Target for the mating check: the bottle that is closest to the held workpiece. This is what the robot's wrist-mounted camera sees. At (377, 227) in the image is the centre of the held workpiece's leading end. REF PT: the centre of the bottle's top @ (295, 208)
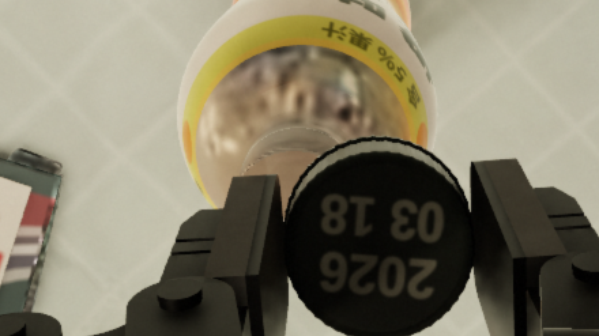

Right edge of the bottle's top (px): (357, 211)
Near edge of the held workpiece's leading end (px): (381, 134)
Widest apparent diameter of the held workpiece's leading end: 187 px
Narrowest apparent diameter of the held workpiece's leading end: 184 px
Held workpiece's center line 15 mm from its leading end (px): (379, 245)
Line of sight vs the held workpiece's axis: 10 degrees
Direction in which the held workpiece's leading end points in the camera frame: [-0.01, -0.05, 1.00]
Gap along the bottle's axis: 38 mm
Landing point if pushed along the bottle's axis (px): (372, 151)
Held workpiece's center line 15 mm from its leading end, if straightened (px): (380, 267)

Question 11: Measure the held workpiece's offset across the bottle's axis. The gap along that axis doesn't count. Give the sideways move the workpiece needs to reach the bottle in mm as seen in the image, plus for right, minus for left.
-15 mm

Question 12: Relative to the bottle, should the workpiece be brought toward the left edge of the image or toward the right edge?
It should be brought toward the left edge.

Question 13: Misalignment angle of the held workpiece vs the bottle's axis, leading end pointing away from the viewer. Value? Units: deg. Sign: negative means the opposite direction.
13

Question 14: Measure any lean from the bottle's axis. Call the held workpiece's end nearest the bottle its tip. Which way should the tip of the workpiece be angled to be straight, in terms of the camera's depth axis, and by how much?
Toward the camera, 13°

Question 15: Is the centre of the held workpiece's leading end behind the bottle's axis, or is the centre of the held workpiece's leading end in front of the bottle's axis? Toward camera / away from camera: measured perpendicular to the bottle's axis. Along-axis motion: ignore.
In front

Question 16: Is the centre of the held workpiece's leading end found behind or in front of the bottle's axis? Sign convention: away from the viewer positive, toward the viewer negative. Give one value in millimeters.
-13
